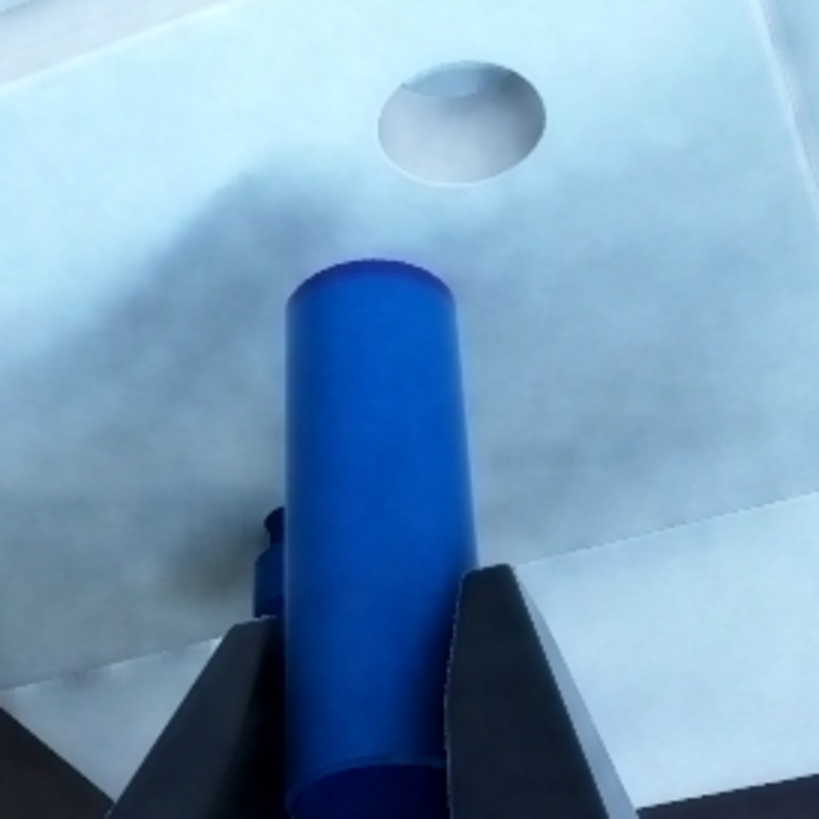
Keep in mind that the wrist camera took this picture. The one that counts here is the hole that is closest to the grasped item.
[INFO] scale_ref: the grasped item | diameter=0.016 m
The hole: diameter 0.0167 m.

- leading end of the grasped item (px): (370, 314)
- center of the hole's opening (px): (461, 126)
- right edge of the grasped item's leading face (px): (458, 307)
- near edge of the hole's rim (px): (457, 63)
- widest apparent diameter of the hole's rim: 165 px
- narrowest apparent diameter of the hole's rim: 121 px
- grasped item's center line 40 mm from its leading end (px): (387, 701)
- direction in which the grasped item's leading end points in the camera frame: [0.01, -0.79, 0.62]
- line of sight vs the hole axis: 43 deg
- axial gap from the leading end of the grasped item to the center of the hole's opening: 25.8 mm
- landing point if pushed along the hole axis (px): (358, 122)
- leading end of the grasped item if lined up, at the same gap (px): (483, 318)
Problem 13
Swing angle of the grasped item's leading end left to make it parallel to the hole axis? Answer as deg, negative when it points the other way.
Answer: 1
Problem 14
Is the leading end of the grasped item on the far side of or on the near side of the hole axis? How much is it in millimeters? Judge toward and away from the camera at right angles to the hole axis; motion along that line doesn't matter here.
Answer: near side, 2.1 mm
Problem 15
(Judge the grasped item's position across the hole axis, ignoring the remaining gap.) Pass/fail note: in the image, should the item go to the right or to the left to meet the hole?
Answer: To the right
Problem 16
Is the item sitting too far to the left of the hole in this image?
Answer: Yes
